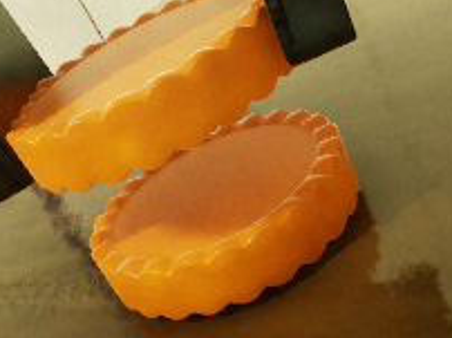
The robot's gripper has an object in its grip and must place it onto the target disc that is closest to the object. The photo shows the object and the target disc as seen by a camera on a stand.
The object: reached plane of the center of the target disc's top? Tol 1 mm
no
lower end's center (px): (165, 102)
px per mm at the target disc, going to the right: 8.7
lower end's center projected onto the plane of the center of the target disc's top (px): (210, 186)
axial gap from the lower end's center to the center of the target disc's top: 11.1 mm
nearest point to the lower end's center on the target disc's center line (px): (163, 98)
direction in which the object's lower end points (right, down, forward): [0.49, 0.71, 0.51]

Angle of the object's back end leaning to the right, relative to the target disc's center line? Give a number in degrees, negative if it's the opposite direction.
-1
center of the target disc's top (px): (208, 180)
